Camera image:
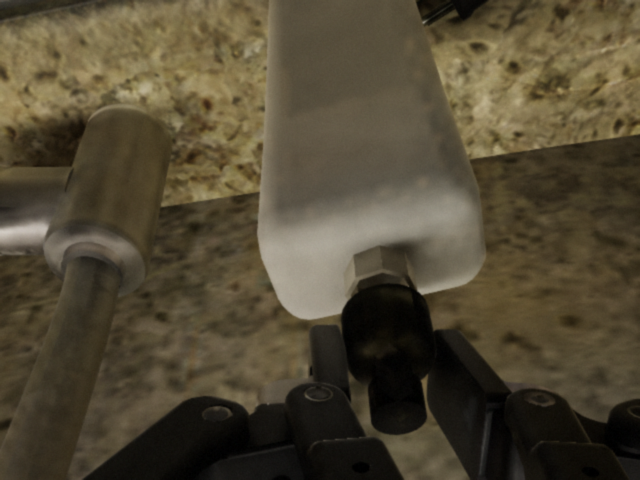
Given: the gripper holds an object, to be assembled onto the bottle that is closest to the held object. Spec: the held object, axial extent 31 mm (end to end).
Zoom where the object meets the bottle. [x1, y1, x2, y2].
[250, 180, 510, 440]
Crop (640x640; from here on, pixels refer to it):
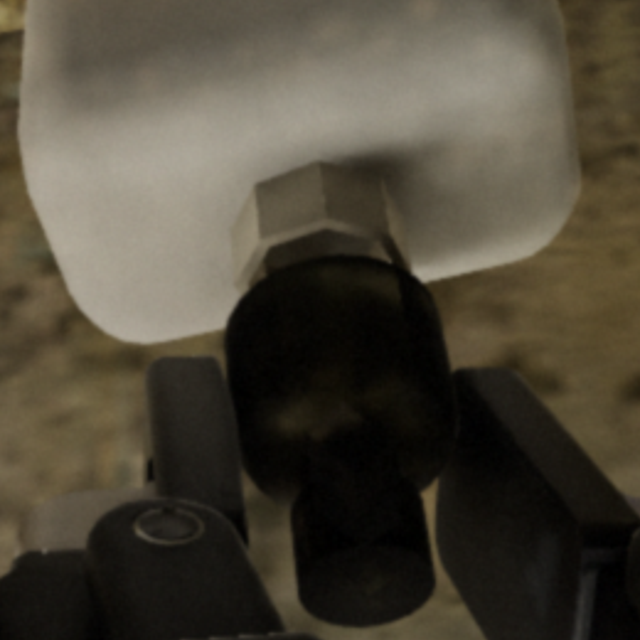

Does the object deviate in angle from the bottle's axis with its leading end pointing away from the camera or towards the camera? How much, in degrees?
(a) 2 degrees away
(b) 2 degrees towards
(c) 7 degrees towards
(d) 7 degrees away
b

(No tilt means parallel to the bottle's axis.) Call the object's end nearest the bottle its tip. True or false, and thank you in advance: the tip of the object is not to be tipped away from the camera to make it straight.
False

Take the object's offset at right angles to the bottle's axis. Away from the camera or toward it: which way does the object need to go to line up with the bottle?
away

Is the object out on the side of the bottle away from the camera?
No

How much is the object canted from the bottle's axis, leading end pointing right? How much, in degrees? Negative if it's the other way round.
0

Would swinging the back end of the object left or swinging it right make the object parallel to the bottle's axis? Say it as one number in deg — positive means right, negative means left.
0
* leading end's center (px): (331, 333)
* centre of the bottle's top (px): (323, 280)
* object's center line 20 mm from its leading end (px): (353, 494)
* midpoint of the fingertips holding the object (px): (329, 448)
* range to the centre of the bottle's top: 18.1 cm
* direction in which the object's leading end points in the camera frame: [-0.04, -0.71, 0.70]
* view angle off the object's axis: 52 degrees
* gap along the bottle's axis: 9 mm
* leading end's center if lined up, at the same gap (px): (331, 344)
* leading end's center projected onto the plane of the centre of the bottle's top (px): (323, 269)
